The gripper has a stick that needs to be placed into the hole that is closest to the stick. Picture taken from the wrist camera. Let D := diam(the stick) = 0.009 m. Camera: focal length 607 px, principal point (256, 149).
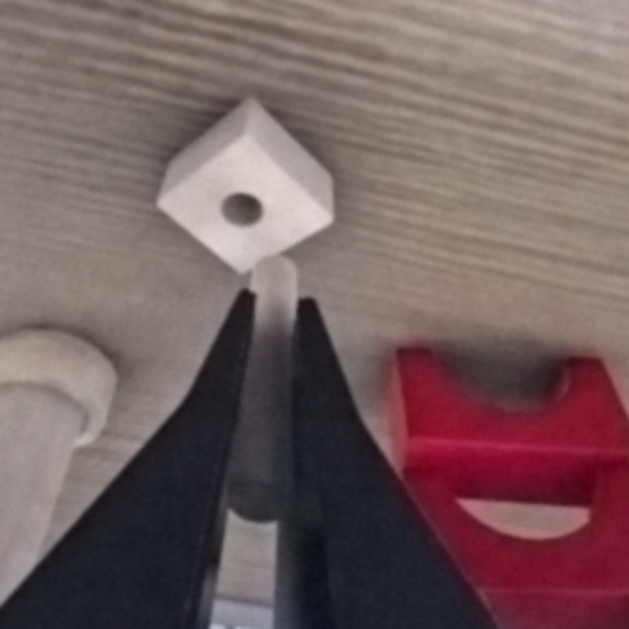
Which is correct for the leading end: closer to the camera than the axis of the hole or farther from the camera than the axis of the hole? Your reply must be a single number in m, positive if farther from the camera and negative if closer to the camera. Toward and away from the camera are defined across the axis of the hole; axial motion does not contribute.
0.0012
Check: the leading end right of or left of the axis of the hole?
Right
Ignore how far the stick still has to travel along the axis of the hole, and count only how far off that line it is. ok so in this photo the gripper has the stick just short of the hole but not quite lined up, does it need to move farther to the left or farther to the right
farther to the left
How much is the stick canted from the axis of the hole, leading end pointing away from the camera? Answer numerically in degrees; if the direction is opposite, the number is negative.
7.8
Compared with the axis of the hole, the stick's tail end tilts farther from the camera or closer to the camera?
Closer
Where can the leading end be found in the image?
(274, 271)
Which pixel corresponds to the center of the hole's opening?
(241, 211)
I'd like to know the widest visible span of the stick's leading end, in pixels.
44 px
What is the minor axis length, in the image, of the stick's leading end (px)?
35 px
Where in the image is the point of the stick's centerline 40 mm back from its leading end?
(263, 445)
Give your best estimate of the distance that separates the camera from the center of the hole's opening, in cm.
13.7 cm
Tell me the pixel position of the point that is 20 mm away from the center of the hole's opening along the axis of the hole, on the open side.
(232, 277)
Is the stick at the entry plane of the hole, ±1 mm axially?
No
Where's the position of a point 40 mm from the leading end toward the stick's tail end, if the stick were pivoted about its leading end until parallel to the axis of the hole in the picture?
(261, 467)
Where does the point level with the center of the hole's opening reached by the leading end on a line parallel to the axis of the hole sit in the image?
(278, 219)
